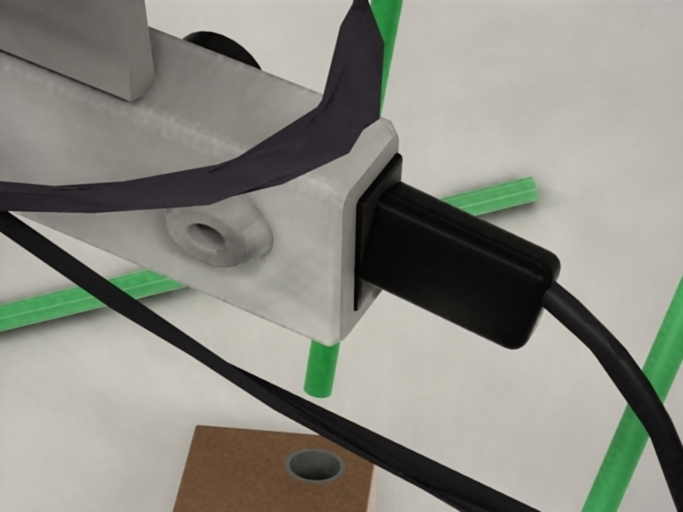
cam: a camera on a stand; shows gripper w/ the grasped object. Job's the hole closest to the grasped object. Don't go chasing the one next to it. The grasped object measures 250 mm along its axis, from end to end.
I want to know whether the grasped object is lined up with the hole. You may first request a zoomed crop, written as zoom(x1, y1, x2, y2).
zoom(210, 292, 430, 512)
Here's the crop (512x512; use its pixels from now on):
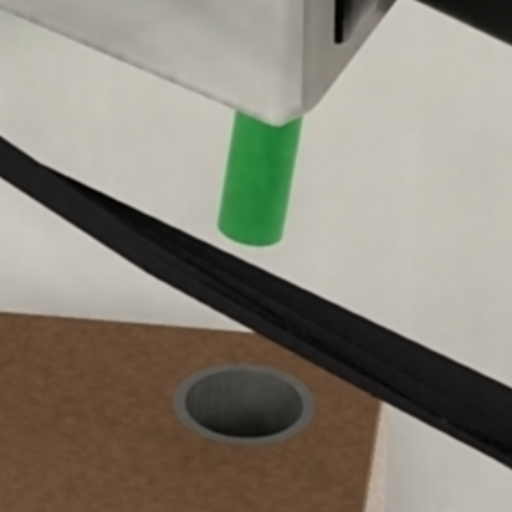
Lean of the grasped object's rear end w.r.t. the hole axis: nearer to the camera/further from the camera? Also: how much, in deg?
Further, 1 degree
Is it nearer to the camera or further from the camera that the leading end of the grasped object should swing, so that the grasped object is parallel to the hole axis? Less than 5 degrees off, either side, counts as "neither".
neither
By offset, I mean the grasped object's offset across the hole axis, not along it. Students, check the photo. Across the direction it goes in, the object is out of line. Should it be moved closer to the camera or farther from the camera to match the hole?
Closer
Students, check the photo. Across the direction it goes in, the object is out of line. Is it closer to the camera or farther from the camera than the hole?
Farther
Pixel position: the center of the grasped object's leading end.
(250, 227)
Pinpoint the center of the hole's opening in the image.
(244, 403)
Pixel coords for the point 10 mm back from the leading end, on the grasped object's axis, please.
(264, 151)
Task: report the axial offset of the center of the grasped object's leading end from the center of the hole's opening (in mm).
22.4 mm
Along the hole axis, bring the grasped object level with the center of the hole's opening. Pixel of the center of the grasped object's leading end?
(245, 392)
